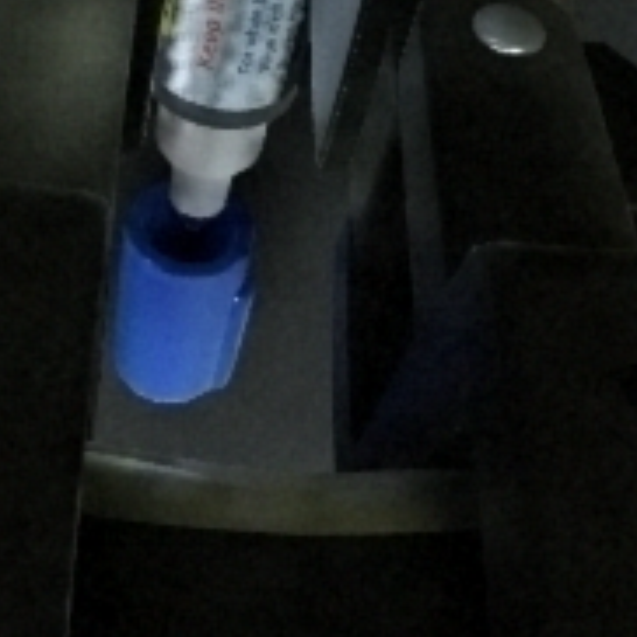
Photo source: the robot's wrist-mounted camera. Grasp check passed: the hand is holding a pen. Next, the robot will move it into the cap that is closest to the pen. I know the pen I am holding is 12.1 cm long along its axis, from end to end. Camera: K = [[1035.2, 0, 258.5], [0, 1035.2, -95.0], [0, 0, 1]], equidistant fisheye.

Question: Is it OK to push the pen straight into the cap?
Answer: Yes. It's lined up and straight, so slide it straight in.
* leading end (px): (192, 227)
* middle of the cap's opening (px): (189, 225)
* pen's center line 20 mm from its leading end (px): (211, 121)
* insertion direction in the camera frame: [-0.15, 0.84, 0.52]
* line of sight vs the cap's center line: 41°
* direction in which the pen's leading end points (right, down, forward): [-0.16, 0.83, 0.53]
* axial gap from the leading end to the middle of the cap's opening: 2.0 mm
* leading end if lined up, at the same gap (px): (191, 215)
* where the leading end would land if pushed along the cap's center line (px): (190, 236)
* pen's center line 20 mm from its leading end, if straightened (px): (210, 120)
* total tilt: 1°
